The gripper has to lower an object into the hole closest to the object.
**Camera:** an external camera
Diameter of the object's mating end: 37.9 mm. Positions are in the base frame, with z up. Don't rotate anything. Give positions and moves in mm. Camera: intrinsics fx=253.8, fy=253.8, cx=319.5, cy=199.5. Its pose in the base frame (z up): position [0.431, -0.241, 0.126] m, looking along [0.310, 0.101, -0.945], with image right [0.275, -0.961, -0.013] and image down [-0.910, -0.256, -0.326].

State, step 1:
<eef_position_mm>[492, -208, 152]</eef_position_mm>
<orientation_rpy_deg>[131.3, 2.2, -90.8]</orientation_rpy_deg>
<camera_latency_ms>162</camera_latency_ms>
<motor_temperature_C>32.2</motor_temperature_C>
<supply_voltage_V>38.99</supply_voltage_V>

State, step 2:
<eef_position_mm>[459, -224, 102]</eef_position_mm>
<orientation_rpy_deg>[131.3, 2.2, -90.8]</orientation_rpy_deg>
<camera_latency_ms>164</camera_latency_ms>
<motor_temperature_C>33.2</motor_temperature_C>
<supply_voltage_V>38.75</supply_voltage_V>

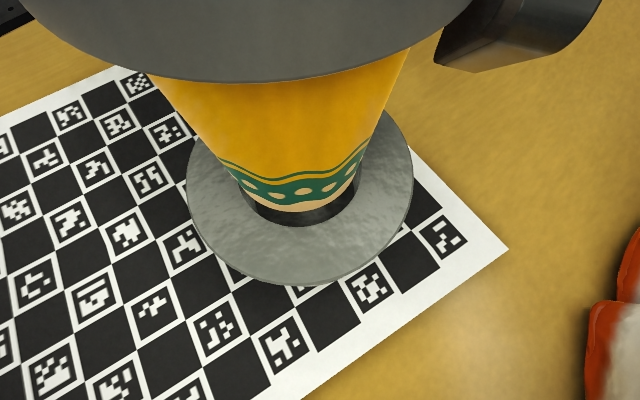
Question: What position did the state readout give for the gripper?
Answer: [459, -224, 102]
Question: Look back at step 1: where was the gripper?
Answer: [492, -208, 152]
